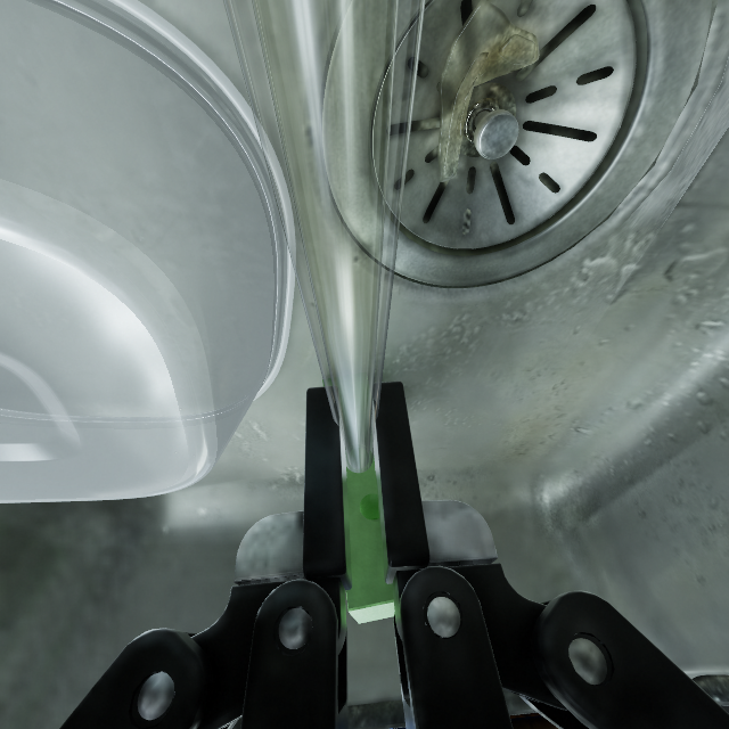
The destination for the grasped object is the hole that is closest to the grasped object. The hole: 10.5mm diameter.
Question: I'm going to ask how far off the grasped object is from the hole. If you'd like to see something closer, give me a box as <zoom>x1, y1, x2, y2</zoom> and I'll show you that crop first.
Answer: <zoom>250, 320, 470, 540</zoom>
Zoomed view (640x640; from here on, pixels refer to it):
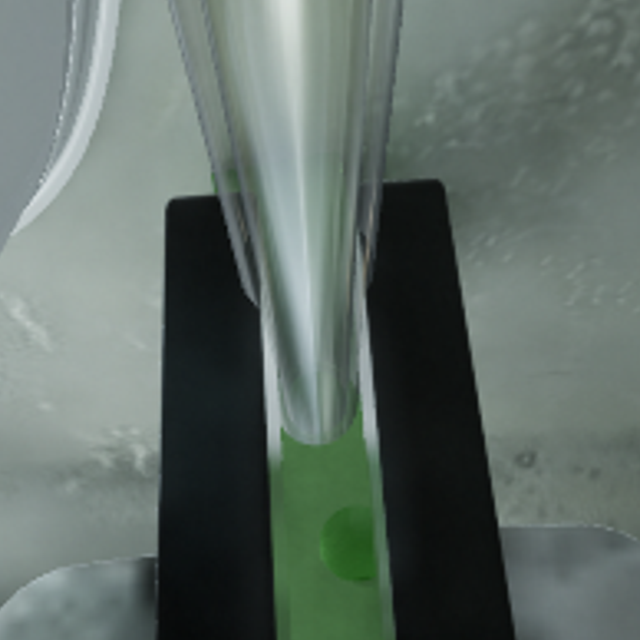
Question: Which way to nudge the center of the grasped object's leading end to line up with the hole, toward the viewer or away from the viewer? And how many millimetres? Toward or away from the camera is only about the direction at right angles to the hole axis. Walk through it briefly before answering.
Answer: Leading end at [316, 402], hole at [356, 542]
Gap along the axis ≈ 34.0 mm
Pushed straight in, it lands at [336, 509]
Its miss has a component of 36.6 px away from the viewer
Scale that way ≈ 7.13 px/mm
Offset = 36.6 / 7.13 = 5.1 mm
Answer: toward, 5.1 mm
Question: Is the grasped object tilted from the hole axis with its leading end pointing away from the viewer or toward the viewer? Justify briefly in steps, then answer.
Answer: Leading end at [316, 402]
50 mm back along its center line: [307, 271]
If it were straight, that would be at [264, 127]
The difference has a component of 135.3 px toward the viewer
At about 10.24 px/mm, that's 135.3 / 10.24 = 13.2 mm
Its rear end leans asin(13.2 / 50) = 15° that way, so its leading end points away from the viewer
Answer: away
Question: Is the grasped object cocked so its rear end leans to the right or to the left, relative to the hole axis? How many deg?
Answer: right, 2 degrees
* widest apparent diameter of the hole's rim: 77 px
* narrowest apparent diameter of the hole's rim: 74 px
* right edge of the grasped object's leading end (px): [357, 395]
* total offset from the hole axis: 5.5 mm
